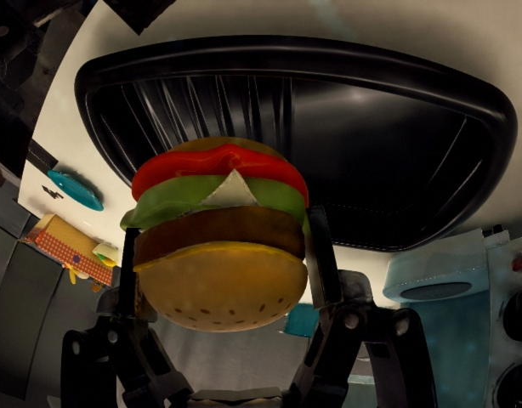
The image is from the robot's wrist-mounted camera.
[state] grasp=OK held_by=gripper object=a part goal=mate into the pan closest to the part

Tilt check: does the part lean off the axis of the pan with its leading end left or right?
Left

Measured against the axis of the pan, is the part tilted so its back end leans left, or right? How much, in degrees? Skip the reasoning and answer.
Right, 18°

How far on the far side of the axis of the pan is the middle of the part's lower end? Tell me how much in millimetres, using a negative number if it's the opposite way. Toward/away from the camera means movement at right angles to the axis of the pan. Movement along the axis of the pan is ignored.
-8.6

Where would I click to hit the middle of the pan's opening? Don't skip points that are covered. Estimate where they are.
[274, 181]

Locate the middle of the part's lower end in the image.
[221, 186]

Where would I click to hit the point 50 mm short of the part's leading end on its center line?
[226, 294]

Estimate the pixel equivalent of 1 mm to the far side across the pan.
1.1

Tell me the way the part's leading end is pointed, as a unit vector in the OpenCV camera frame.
[-0.08, -0.88, 0.47]

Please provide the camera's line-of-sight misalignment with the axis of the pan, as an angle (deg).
54°

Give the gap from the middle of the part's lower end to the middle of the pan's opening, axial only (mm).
18.5 mm

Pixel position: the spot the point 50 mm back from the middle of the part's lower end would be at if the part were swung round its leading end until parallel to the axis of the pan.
[185, 289]

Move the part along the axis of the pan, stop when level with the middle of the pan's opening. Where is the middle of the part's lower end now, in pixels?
[232, 158]

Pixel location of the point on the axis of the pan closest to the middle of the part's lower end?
[267, 209]
